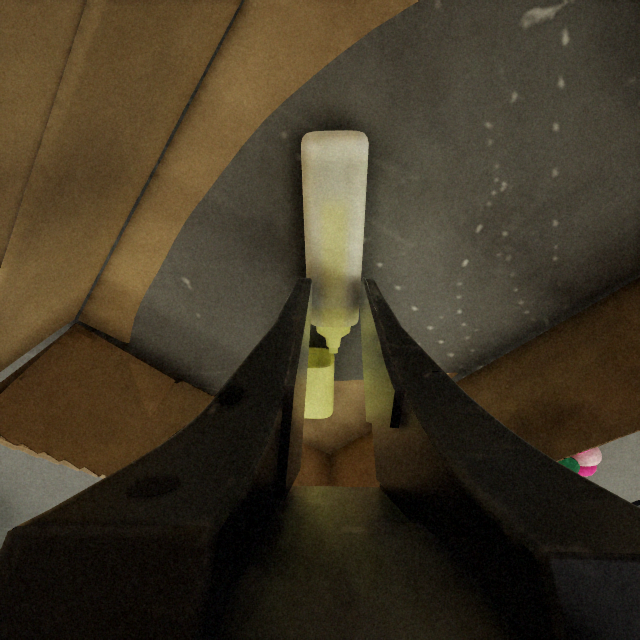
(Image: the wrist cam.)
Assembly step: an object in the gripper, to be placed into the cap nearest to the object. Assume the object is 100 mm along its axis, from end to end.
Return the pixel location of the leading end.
(333, 352)
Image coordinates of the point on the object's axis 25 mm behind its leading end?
(333, 313)
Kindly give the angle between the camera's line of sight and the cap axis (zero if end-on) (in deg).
47
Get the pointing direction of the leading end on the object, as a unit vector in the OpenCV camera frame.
[0.02, 0.79, 0.61]
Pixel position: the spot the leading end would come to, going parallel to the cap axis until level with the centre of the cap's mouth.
(333, 355)
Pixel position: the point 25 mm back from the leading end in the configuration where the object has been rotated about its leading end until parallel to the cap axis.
(333, 313)
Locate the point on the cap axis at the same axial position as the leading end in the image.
(311, 354)
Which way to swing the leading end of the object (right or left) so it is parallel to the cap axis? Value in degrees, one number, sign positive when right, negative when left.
0
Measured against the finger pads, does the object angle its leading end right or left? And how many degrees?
1° right
